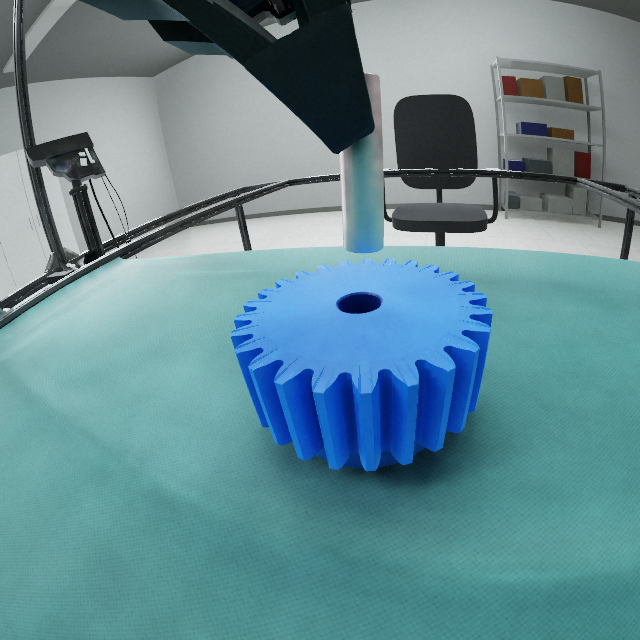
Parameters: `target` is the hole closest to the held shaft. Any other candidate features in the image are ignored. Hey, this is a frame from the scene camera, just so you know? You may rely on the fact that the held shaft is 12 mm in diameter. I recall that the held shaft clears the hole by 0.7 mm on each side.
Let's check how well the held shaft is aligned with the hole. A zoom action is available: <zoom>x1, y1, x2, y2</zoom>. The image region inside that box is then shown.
<zoom>220, 100, 460, 340</zoom>
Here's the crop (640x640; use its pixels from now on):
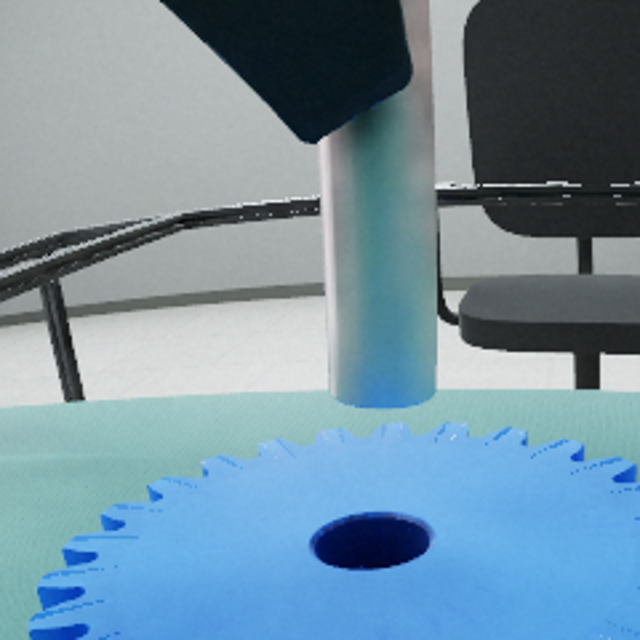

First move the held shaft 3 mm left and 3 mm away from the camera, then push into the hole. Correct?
Not yet. That move goes the wrong way. Tilt the held shaft's top 5° left, pivoting on its leading end. Move the held shaft 3 mm left and 3 mm towards the camera. Then push it straight in.

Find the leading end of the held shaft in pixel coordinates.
x=382, y=393

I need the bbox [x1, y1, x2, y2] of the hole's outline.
[313, 513, 429, 567]

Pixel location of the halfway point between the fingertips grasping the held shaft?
x=375, y=106

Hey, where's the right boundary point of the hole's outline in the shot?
x=430, y=534

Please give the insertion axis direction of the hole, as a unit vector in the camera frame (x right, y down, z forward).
[0.14, 0.86, 0.49]

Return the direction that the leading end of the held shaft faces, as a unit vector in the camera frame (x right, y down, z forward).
[0.06, 0.86, 0.51]

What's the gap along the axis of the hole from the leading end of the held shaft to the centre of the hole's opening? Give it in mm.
16 mm

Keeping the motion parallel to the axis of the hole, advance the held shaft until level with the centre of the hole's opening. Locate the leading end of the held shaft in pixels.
x=394, y=524

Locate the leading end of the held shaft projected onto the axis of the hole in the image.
x=358, y=404

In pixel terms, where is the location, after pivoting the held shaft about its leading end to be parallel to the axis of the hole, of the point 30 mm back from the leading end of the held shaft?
x=352, y=123
